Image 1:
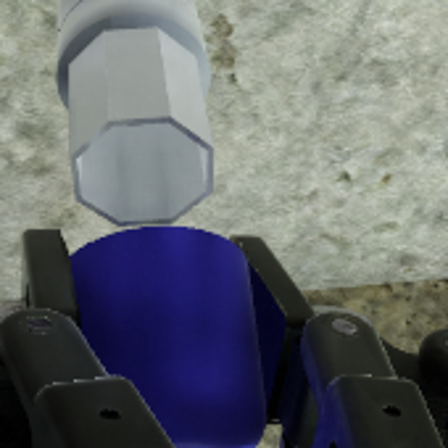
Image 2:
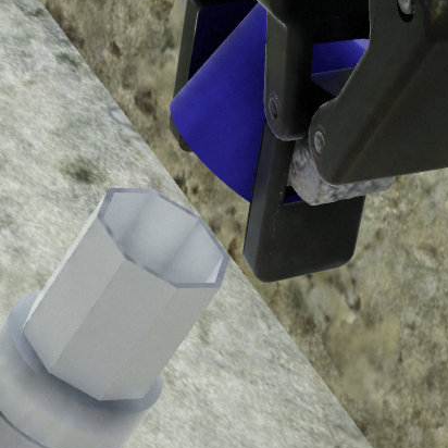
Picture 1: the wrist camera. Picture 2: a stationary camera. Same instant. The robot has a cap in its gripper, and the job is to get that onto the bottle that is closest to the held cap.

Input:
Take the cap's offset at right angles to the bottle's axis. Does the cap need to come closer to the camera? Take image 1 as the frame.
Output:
Yes.

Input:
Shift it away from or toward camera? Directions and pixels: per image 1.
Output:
Toward

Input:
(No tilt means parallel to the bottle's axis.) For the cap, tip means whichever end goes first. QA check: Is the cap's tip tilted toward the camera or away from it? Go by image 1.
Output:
The tip is tilted 13° toward the camera.

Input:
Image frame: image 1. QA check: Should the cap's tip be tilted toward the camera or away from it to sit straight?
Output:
The tip should be tilted 13° away from the camera.

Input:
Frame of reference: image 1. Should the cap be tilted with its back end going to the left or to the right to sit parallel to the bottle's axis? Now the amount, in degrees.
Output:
0°

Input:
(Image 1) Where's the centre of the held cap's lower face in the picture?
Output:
(152,278)

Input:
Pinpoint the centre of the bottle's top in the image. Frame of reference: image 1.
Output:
(142,175)

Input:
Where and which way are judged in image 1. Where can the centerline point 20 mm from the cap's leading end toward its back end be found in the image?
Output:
(161,376)

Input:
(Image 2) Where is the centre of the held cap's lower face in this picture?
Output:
(241,159)

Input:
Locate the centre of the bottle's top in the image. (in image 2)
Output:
(164,237)

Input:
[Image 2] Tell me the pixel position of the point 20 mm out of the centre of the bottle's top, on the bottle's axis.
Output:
(213,164)

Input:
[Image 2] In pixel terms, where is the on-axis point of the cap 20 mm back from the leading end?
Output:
(305,86)

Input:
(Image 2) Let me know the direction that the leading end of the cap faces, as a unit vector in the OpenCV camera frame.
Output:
[-0.65, 0.70, 0.29]

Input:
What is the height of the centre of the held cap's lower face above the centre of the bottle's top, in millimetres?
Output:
21.4

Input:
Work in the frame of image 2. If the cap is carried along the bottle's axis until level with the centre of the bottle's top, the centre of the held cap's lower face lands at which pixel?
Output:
(189,236)

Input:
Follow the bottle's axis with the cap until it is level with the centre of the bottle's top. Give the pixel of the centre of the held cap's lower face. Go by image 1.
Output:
(145,200)
